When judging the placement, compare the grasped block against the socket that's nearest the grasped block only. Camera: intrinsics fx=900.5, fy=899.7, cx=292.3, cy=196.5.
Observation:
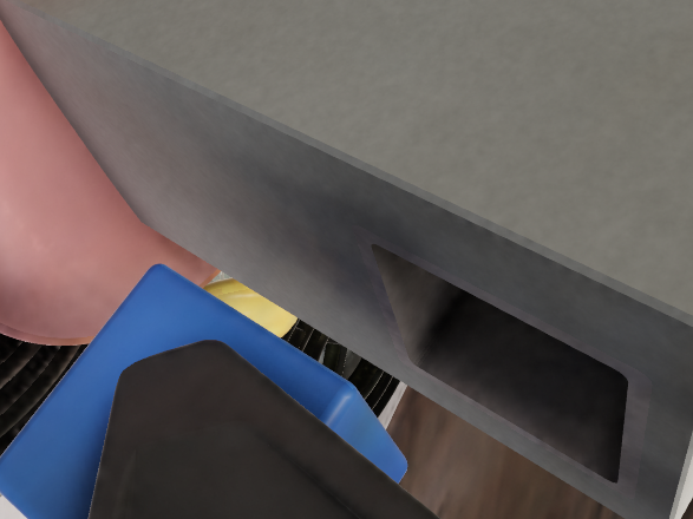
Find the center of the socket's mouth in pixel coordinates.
[498, 368]
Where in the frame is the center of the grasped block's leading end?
[289, 364]
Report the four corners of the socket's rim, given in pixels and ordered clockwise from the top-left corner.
[369, 240], [628, 376], [617, 485], [410, 362]
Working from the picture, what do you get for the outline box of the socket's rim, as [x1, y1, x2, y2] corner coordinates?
[369, 240, 628, 485]
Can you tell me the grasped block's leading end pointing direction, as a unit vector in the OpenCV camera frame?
[0.58, -0.77, 0.27]
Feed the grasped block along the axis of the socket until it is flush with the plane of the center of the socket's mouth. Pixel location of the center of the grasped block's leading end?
[367, 265]
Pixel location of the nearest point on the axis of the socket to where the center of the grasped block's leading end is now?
[425, 474]
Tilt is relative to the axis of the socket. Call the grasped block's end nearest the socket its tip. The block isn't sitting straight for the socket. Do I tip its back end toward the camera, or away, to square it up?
Toward
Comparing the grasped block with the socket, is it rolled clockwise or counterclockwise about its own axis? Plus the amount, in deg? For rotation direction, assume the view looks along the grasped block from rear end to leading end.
1.1° clockwise
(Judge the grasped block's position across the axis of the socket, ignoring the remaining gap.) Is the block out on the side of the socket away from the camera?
No
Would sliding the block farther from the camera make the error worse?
No
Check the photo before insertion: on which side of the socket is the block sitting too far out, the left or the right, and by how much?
The left, 20 mm
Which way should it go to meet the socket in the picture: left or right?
Right
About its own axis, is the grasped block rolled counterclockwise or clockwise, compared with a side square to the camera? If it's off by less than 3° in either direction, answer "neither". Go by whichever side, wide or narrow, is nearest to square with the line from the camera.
counterclockwise
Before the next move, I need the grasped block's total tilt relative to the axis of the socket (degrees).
5.1
